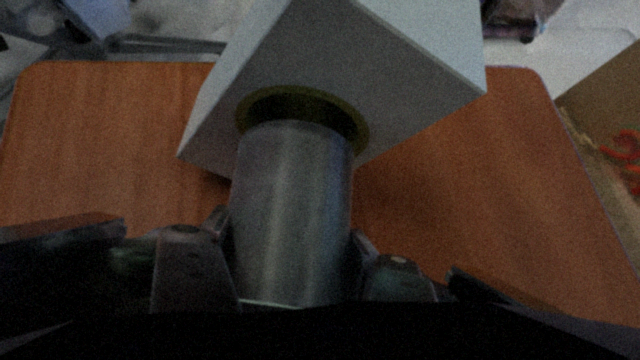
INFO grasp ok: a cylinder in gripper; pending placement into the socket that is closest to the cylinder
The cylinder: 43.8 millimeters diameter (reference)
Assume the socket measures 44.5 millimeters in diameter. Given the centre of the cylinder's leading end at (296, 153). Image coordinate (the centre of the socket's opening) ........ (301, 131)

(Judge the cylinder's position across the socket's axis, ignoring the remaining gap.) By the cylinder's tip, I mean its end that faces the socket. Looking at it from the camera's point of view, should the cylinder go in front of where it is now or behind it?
front

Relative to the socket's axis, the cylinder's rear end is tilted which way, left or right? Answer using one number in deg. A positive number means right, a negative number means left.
3

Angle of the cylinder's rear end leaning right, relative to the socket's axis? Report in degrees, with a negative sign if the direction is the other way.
3

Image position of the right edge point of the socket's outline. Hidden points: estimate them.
(357, 143)

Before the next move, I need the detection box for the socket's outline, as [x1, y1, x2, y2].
[244, 92, 358, 162]

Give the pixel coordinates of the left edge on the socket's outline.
(244, 120)

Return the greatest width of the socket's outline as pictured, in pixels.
116 px

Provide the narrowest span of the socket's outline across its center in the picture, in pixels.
66 px

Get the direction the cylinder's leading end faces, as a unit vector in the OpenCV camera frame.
[0.08, -0.88, 0.47]

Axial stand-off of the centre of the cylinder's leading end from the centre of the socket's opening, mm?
9 mm

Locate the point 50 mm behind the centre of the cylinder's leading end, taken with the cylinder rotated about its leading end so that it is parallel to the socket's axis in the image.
(271, 282)

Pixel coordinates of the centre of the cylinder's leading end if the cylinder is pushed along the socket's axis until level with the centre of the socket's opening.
(300, 135)
